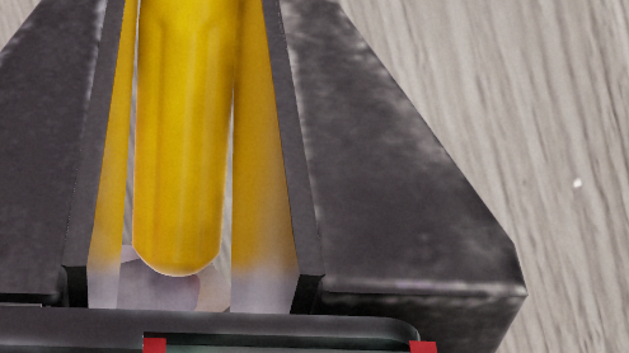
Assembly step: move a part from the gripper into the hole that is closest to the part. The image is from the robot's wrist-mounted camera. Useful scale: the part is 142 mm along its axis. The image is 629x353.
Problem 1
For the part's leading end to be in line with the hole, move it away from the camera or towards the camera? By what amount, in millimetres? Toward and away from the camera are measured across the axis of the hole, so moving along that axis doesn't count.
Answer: Towards, 2.7 mm

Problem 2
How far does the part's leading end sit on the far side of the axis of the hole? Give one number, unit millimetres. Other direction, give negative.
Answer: 2.7

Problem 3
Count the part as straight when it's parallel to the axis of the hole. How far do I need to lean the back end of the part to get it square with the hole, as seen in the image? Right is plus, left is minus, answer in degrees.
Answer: -4°

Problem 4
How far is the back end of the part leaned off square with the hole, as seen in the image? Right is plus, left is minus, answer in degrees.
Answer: 4°

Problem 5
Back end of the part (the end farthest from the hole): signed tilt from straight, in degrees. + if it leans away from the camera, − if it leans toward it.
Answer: 4°

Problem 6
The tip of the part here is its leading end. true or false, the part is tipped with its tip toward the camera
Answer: true
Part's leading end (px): (175, 270)
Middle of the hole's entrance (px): (141, 292)
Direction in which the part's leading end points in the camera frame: [-0.05, 0.90, 0.43]
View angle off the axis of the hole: 55°
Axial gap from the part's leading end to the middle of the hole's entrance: 2.7 mm
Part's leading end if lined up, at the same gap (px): (140, 279)
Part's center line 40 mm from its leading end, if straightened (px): (170, 65)
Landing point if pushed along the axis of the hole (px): (176, 282)
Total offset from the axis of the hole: 6.9 mm
